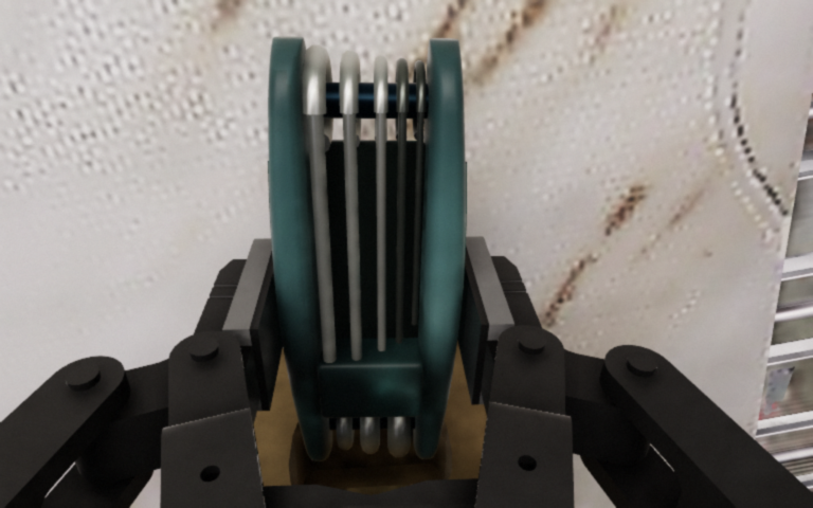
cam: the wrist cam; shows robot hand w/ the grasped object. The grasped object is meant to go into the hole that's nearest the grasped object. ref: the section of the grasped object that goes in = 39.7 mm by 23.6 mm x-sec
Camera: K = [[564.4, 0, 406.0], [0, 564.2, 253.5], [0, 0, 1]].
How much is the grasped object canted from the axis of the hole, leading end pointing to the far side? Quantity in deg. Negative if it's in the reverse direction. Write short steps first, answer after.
Leading end at [373, 444]
50 mm back along its center line: [371, 304]
If it were straight, that would be at [367, 294]
The difference has a component of 9.2 px to the near side
At about 2.12 px/mm, that's 9.2 / 2.12 = 4.3 mm
Its back end leans asin(4.3 / 50) = 5° that way, so its leading end points to the far side
So: 5
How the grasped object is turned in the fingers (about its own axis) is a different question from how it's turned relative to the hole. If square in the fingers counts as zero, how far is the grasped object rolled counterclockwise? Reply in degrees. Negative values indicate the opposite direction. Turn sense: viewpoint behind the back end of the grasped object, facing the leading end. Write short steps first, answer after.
Across its leading end, its midline runs from [312, 445] to [432, 443]
Square in the fingers, that would run from [312, 446] to [432, 442]
So it's rolled about 1° clockwise
So: -1
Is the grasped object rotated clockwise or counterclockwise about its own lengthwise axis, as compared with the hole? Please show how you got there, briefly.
Across its leading end, its midline runs from [312, 445] to [432, 443]
Matched to the hole, that would run from [312, 447] to [432, 441]
So it's rolled about 2° clockwise
So: Clockwise
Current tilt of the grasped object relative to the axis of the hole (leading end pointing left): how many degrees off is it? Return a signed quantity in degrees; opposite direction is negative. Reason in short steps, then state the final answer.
Leading end at [373, 444]
50 mm back along its center line: [371, 304]
If it were straight, that would be at [367, 294]
The difference has a component of 3.6 px right
At about 4.11 px/mm, that's 3.6 / 4.11 = 0.9 mm
Its back end leans asin(0.9 / 50) = 1° that way, so its leading end points left
So: 1
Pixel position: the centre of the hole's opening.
[370, 445]
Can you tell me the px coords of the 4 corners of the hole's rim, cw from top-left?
[295, 413], [442, 405], [457, 481], [284, 492]
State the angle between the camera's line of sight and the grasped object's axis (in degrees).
40°
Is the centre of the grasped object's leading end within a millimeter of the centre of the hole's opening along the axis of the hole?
Yes
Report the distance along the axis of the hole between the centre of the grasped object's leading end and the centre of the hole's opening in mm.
0.5 mm
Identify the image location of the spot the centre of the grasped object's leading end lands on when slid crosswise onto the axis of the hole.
[370, 443]
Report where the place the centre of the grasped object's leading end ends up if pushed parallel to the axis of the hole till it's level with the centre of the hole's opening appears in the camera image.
[373, 445]
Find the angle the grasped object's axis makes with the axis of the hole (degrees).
5°
